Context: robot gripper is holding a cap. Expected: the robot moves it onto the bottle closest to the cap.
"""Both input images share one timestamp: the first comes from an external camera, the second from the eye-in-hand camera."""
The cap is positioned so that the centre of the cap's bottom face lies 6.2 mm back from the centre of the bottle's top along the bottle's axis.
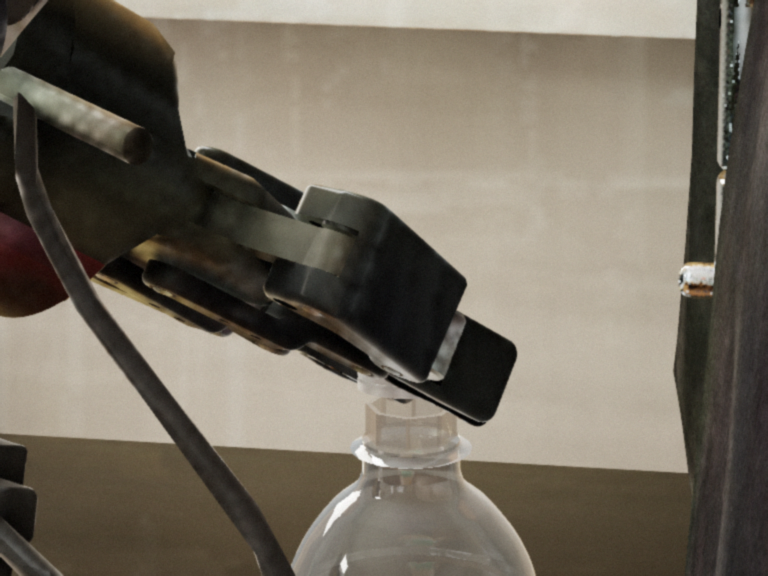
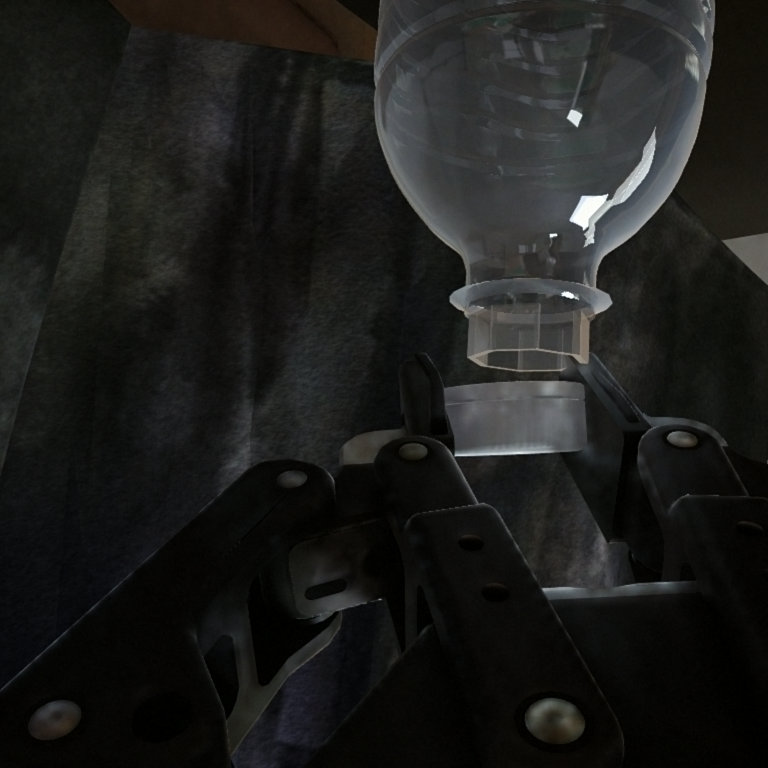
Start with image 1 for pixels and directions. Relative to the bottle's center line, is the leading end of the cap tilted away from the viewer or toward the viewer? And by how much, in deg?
Toward, 7°
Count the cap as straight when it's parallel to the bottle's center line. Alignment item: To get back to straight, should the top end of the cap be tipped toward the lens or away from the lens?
The top end should be tipped 7° toward the lens.
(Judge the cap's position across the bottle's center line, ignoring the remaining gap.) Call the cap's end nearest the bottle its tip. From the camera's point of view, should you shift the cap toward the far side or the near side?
The far side
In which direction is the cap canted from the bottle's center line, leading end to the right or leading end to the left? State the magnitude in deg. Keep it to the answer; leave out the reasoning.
Right, 1°
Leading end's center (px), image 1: [414, 387]
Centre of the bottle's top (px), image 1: [410, 404]
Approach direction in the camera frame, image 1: [0.00, 0.96, 0.29]
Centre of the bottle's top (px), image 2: [528, 361]
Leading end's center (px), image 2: [506, 389]
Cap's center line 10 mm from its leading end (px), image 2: [509, 441]
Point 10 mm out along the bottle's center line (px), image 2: [526, 412]
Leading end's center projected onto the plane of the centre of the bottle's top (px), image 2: [508, 357]
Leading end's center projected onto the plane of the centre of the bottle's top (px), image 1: [414, 410]
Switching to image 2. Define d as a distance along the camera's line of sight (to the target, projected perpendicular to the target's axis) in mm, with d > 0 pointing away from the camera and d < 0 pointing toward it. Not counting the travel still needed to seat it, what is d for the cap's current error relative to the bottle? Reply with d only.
-3.1
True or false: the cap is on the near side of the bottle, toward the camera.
True
